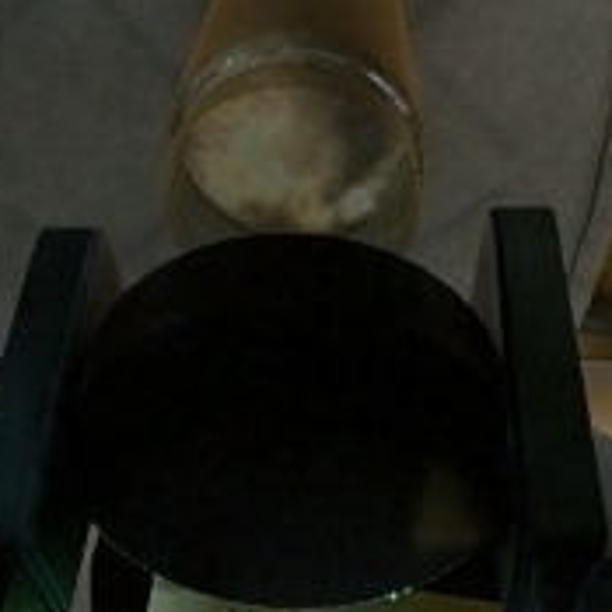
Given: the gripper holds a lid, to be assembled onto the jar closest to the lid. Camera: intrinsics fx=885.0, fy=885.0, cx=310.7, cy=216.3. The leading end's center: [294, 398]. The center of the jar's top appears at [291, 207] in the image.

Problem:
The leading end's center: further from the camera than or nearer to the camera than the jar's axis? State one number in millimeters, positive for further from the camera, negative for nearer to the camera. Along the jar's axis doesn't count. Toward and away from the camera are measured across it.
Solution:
2.1

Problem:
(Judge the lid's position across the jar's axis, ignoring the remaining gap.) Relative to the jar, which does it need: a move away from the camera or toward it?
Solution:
toward
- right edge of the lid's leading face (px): [498, 413]
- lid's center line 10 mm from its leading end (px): [290, 474]
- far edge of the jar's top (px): [283, 310]
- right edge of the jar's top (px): [421, 218]
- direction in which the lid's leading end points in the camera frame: [0.02, -0.56, 0.83]

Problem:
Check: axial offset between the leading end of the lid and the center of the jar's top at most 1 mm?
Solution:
no
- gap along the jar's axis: 35.2 mm
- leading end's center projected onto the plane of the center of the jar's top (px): [307, 221]
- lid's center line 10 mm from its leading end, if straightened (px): [288, 471]
